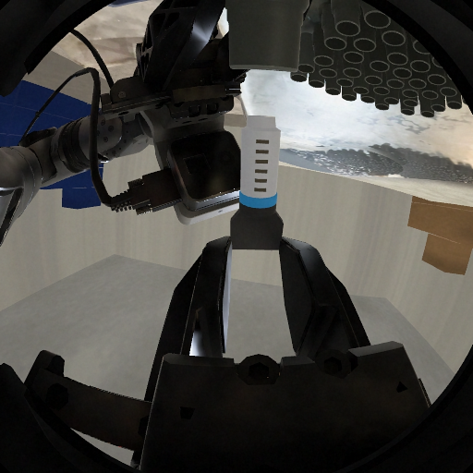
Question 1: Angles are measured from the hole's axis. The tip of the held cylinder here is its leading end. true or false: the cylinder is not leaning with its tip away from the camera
false
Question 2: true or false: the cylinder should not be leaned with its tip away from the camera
true
